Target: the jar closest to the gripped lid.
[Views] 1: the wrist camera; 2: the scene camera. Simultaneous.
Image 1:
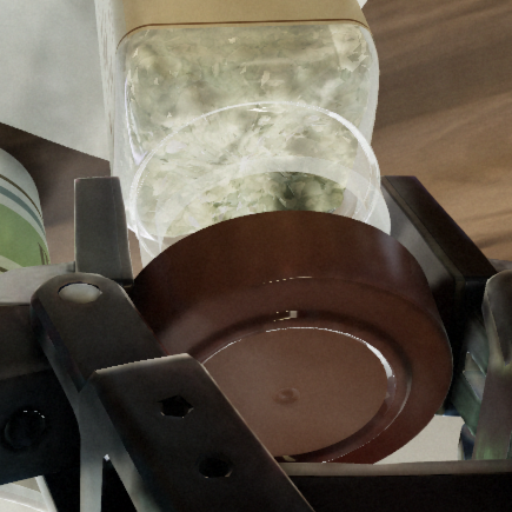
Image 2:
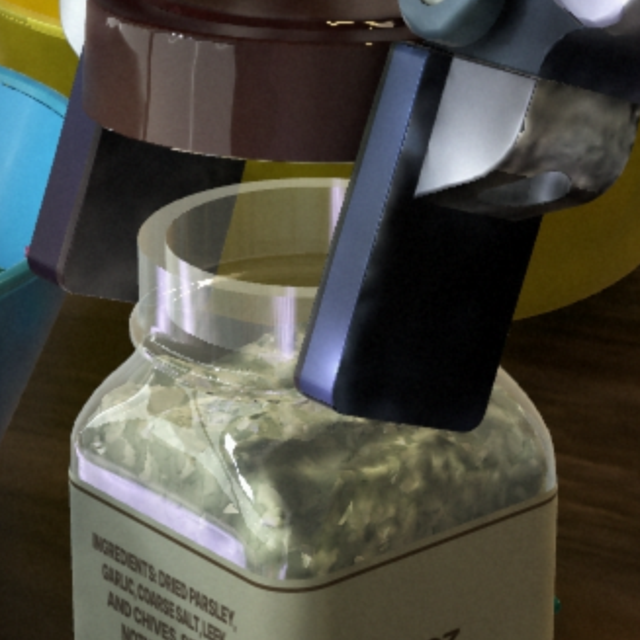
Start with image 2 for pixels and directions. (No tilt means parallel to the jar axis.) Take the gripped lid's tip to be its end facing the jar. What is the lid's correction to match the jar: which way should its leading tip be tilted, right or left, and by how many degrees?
Right, 2.5 degrees
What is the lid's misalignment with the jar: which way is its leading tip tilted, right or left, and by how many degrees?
Left, 2.5 degrees
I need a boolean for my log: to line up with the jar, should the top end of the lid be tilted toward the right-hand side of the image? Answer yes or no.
no
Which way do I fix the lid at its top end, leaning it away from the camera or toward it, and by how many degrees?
Toward the camera, 4.3°
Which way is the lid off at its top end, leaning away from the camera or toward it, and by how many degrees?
Away from the camera, 4.3°
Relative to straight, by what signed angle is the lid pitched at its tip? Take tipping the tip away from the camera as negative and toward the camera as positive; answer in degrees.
+4.3°
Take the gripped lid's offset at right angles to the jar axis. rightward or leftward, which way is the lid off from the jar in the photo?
leftward
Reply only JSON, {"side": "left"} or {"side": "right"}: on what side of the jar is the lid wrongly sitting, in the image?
{"side": "left"}
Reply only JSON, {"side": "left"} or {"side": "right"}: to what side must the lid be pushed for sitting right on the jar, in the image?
{"side": "right"}
